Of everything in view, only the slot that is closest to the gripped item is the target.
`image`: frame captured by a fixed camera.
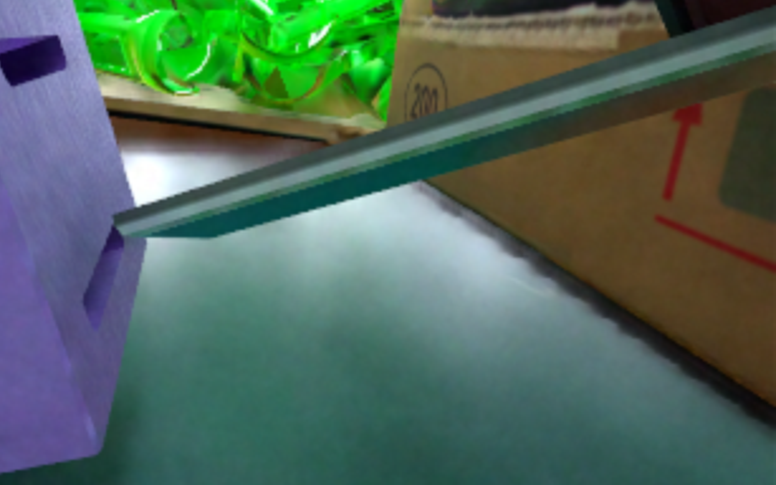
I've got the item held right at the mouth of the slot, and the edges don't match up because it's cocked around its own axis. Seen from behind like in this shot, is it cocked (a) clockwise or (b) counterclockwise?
a

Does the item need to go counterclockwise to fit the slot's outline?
Yes

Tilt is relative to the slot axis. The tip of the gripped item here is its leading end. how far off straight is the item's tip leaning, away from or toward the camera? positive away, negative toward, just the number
+12°

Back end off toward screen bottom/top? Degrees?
Toward screen top, 2°

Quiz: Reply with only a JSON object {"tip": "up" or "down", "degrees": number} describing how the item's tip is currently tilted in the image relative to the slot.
{"tip": "down", "degrees": 2}

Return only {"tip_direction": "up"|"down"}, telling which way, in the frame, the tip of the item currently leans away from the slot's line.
{"tip_direction": "down"}

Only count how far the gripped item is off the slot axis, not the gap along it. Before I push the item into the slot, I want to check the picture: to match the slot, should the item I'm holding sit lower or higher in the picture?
lower

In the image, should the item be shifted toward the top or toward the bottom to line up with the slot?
Toward the bottom

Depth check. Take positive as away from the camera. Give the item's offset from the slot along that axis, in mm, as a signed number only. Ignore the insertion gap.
-3

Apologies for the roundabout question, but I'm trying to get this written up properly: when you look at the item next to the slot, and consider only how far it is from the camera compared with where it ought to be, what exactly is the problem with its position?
It's too close to the camera

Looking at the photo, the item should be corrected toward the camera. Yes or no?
No
